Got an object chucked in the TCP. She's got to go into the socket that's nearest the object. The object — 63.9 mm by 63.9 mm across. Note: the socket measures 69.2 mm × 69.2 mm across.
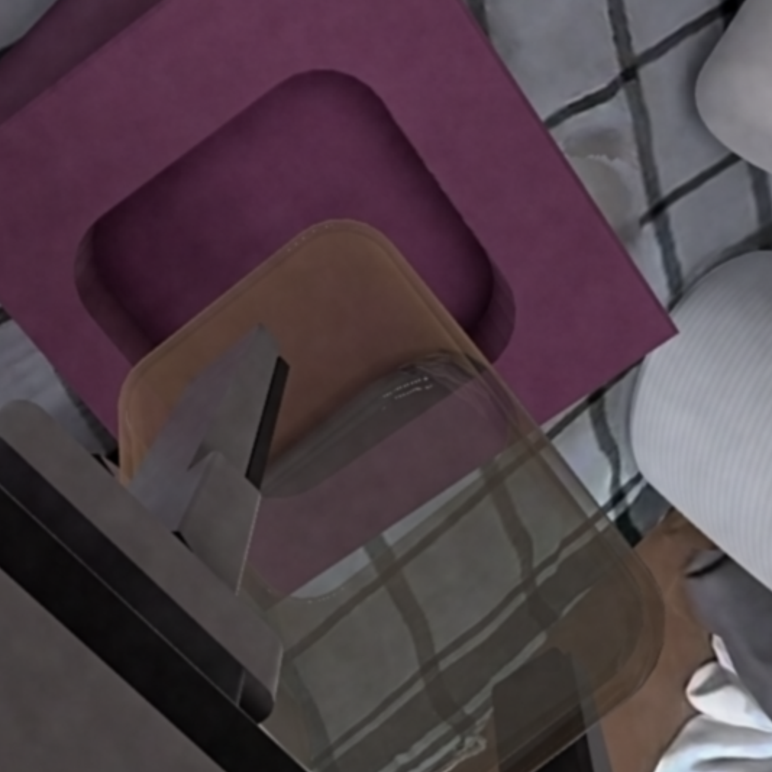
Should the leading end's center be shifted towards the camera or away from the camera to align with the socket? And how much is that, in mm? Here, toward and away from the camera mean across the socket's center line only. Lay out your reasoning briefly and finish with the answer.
Leading end at [322, 419], socket at [298, 295]
Gap along the axis ≈ 3.8 mm
Pushed straight in, it lands at [322, 412]
Its miss has a component of 118.7 px away from the camera
Scale that way ≈ 4.82 px/mm
Offset = 118.7 / 4.82 = 24.6 mm
Answer: Towards, 24.6 mm

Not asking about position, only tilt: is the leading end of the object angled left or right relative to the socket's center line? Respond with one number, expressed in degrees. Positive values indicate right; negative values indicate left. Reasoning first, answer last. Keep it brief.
Leading end at [322, 419]
50 mm back along its center line: [359, 510]
If it were straight, that would be at [335, 533]
The difference has a component of 26.0 px right
At about 6.36 px/mm, that's 26.0 / 6.36 = 4.1 mm
Its tail end leans asin(4.1 / 50) = 5° that way, so its leading end points left
Answer: -5

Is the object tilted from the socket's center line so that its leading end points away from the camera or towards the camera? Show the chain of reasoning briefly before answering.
If it were straight, the object would be seen about 21° from end-on
It's seen about 18° from end-on
Its tail end leans 21 - 18 = 3° towards the camera, so its leading end points away from the camera
Answer: Away

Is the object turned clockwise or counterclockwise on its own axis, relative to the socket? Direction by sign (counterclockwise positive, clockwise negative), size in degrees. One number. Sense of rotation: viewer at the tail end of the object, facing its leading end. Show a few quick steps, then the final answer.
Across its leading end, its midline runs from [197, 518] to [450, 319]
Matched to the socket, that would run from [194, 515] to [452, 322]
So it's rolled about 2° counterclockwise
Answer: 2

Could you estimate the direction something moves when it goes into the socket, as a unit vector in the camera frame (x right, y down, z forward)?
[-0.06, -0.31, 0.95]

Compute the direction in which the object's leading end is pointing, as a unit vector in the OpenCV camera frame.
[-0.13, -0.24, 0.96]
